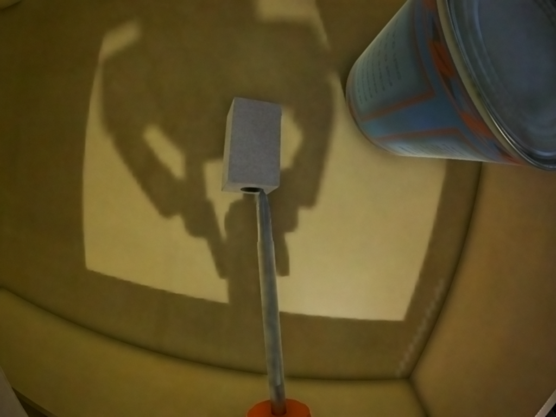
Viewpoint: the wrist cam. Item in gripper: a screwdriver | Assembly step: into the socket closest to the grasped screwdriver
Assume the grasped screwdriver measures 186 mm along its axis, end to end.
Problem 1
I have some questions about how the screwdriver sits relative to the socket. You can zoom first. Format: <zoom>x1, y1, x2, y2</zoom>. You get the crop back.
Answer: <zoom>220, 170, 330, 280</zoom>
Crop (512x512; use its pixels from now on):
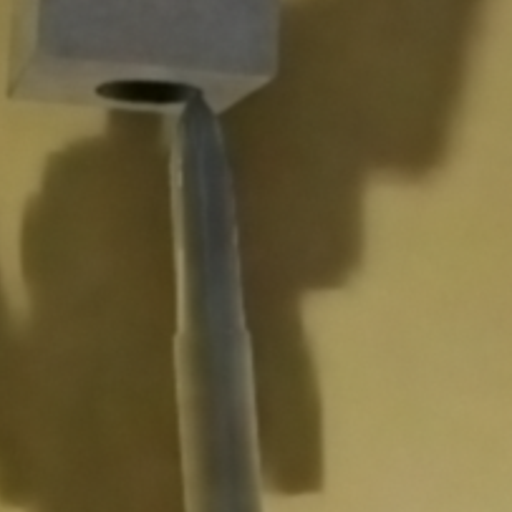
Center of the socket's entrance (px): (149, 92)
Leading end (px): (195, 96)
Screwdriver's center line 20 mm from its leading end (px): (210, 316)
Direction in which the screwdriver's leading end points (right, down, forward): [-0.07, -0.98, 0.17]

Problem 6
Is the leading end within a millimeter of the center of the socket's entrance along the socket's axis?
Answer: Yes
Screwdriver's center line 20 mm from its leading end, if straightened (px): (189, 316)
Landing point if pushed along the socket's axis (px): (195, 94)

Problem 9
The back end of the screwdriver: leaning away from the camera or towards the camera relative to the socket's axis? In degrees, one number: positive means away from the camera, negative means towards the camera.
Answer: -2

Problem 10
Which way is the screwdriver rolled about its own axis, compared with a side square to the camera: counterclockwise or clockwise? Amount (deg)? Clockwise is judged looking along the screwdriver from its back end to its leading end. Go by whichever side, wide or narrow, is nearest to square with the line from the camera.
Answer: 18 degrees clockwise
